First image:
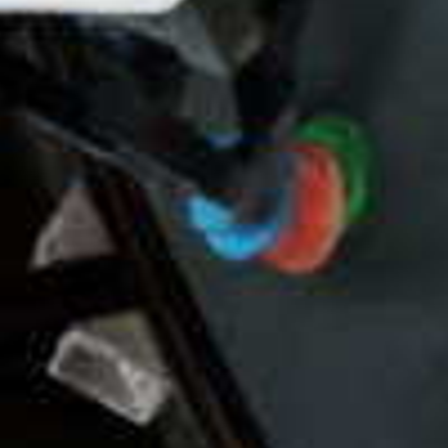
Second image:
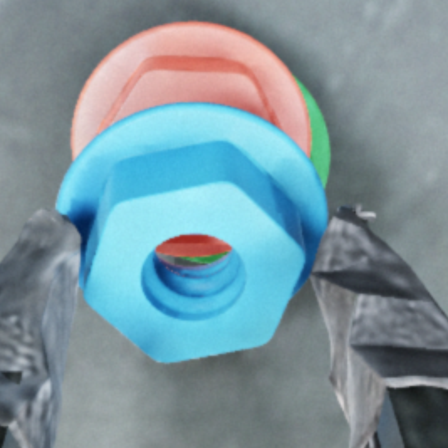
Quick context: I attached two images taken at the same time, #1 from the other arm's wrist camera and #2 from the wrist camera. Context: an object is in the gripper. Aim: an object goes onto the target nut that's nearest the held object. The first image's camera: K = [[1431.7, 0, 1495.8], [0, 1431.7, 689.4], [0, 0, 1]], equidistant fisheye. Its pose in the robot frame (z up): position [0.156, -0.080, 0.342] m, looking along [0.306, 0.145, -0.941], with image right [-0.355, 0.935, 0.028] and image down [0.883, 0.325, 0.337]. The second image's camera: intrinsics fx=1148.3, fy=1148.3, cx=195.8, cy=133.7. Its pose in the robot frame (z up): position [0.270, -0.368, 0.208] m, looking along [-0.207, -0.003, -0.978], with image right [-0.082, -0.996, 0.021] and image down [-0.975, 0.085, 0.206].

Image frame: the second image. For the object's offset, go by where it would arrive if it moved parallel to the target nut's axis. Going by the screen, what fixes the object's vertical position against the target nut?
Bring it higher

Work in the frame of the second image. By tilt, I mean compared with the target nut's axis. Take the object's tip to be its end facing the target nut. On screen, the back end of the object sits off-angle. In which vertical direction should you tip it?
Up

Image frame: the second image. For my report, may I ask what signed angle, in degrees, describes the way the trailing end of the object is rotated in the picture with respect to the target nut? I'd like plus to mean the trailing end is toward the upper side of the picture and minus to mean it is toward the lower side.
-16°

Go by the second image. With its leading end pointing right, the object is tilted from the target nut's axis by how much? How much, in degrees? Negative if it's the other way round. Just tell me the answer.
0

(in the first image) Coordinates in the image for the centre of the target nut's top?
[269, 211]

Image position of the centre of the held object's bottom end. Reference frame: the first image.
[252, 191]

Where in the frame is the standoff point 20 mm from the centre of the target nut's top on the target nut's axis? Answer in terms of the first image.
[216, 217]

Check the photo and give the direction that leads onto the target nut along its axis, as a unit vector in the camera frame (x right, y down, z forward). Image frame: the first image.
[-0.03, -0.34, 0.94]

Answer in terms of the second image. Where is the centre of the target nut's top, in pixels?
[193, 159]

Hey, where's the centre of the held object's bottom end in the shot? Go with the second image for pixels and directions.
[191, 220]

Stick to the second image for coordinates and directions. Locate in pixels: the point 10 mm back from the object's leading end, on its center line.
[193, 264]

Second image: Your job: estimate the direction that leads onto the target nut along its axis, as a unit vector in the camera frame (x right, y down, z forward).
[-0.02, -0.21, 0.98]

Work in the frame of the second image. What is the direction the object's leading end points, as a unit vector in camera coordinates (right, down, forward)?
[-0.02, -0.47, 0.88]

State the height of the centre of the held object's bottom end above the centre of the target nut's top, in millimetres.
8.7 mm

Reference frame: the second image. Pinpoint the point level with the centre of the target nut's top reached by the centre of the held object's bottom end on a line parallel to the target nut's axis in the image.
[190, 202]

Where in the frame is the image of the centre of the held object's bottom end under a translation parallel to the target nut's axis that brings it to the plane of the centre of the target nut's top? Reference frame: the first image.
[275, 188]

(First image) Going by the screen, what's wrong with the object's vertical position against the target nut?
It's high

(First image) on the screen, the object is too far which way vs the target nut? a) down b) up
b
